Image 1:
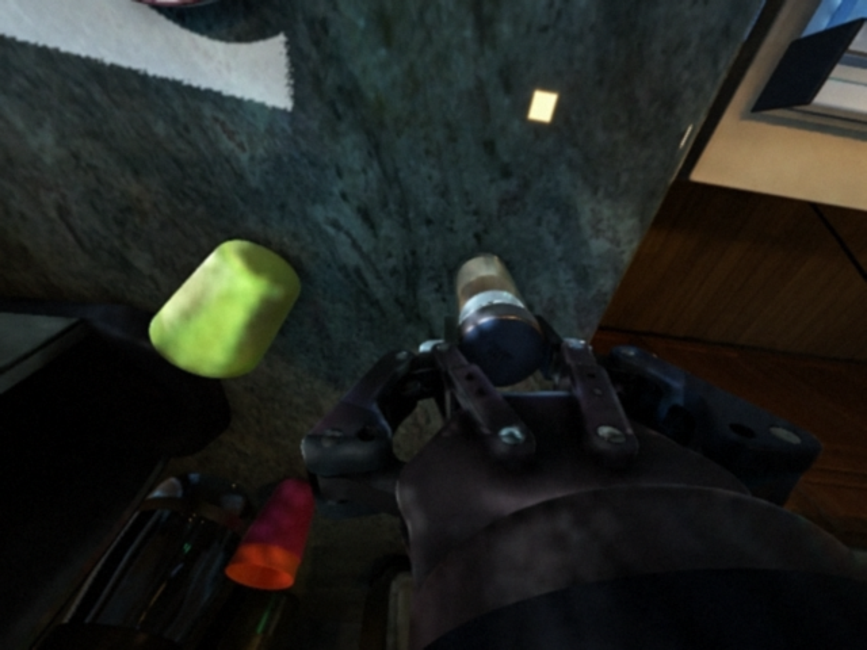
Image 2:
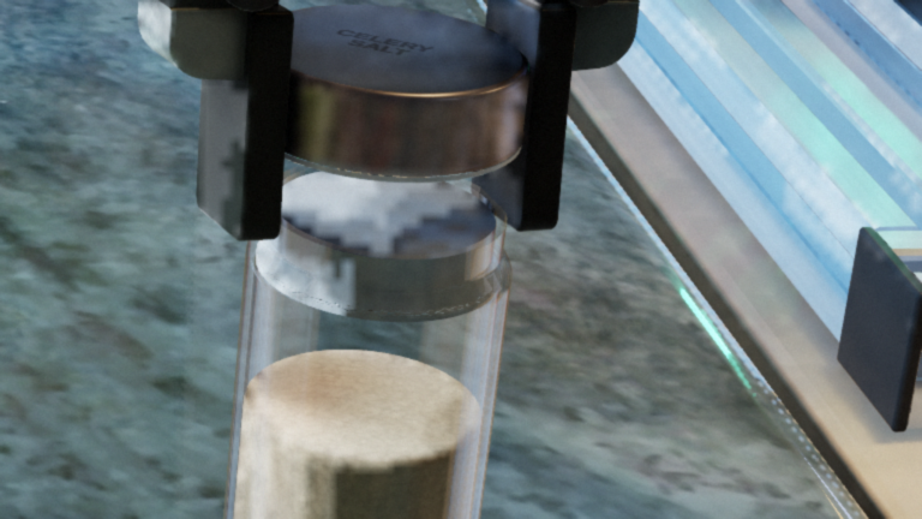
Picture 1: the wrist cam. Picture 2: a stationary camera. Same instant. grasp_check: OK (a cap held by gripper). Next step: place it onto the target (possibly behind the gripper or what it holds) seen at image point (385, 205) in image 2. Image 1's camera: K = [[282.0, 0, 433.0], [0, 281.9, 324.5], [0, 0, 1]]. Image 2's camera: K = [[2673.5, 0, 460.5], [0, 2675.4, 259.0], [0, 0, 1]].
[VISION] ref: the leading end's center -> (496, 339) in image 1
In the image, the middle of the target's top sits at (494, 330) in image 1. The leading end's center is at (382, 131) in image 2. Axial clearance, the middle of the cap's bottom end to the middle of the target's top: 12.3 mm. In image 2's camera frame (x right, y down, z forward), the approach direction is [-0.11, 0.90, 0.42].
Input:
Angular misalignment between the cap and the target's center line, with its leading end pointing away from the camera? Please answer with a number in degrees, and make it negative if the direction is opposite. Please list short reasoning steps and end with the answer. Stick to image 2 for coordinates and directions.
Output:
Leading end at (382, 131)
10 mm back along its center line: (388, 73)
If it were straight, that would be at (389, 74)
The difference has a component of 0.9 px further from the camera
At about 2.26 px/mm, that's 0.9 / 2.26 = 0.4 mm
Its rear end leans asin(0.4 / 10) = 2° that way, so its leading end points nearer to the camera
=> -2

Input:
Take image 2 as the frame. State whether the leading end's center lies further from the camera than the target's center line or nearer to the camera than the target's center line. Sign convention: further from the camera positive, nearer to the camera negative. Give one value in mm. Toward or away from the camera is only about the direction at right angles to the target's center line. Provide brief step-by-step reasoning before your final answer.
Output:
Image 2: leading end at (382, 131), target at (385, 205)
Image 1: leading end at (496, 339), target at (494, 330)
Let g be the gap along the axis, d the offset away from image 2's camera, and s the offset to the right in image 2
s ≈ -1.7 mm
In image 2 it looks 11.8 mm out along the axis: 0.91 g + 0.41 d = 11.8
In image 1 it looks 5.1 mm out along the axis: 0.55 g - 0.61 d + 0.56 s = 5.1
Solving: g = 12.4 mm, d = 1.3 mm
=> 1.3
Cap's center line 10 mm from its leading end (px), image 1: (499, 349)
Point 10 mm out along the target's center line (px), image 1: (497, 339)
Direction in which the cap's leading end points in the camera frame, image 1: [0.03, -0.49, 0.87]
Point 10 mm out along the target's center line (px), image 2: (391, 149)
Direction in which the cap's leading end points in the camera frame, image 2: [-0.11, 0.92, 0.39]
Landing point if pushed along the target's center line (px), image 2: (375, 201)
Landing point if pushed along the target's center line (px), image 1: (493, 327)
